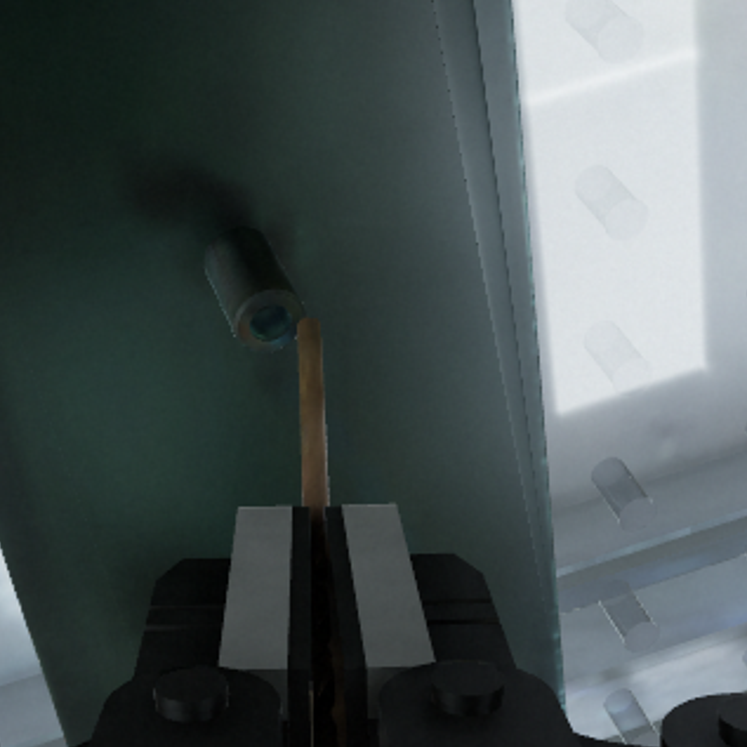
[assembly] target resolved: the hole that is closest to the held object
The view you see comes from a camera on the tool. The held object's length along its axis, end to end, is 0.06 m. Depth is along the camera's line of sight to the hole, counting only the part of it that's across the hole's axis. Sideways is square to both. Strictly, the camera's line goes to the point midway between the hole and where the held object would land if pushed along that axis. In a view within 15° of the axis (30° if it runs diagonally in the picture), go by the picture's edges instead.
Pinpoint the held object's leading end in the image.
(309, 324)
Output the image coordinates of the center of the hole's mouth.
(270, 323)
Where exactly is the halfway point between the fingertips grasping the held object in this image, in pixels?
(321, 633)
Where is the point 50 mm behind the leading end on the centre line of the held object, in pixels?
(323, 710)
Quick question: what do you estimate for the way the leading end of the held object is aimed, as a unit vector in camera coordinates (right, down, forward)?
[-0.02, -0.62, 0.78]
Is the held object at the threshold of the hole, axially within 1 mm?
yes
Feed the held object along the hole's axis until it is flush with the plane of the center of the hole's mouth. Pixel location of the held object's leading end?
(307, 320)
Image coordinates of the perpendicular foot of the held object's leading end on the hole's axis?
(272, 326)
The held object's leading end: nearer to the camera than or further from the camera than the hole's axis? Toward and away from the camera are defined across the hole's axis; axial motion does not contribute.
further
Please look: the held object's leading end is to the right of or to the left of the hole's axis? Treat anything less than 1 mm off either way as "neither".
right
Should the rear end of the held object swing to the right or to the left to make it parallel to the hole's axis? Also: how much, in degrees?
right, 16°
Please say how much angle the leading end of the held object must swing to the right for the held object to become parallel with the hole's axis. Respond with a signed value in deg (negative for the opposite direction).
-16
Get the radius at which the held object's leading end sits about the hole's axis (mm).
4.1 mm
